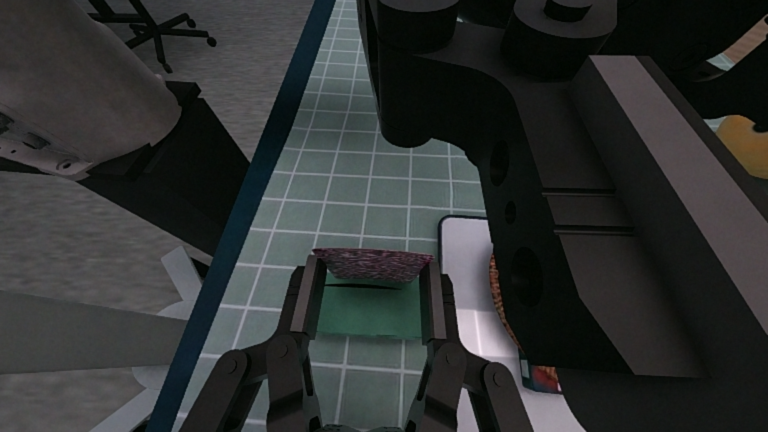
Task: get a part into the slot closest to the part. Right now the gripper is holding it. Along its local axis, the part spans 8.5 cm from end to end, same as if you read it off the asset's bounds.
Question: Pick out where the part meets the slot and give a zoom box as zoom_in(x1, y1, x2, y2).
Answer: zoom_in(270, 130, 460, 320)
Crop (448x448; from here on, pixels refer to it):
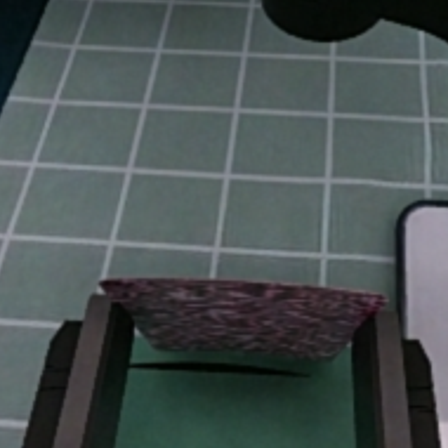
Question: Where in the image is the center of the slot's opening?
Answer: (208, 367)
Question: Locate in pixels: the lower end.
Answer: (244, 354)
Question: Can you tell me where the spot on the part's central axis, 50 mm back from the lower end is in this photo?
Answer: (244, 322)
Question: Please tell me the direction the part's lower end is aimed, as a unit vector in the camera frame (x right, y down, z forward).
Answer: [-0.04, 0.39, 0.92]
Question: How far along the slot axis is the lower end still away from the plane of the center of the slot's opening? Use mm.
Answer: Hard to tell from nearly end-on: probably 0 to 10 mm. A side view would help.
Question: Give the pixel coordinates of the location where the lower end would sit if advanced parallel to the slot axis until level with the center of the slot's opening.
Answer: (244, 358)
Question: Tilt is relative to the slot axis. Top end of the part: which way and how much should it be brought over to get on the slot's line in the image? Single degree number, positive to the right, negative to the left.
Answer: -3°
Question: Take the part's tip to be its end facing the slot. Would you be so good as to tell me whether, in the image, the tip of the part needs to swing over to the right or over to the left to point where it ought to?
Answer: It needs to swing 3° over to the right.
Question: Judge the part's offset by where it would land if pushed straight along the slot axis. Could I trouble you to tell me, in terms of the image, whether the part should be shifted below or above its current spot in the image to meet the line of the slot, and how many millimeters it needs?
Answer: Below, 2.9 mm
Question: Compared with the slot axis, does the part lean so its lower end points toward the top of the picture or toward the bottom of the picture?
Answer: up
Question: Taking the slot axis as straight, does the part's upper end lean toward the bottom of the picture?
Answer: yes
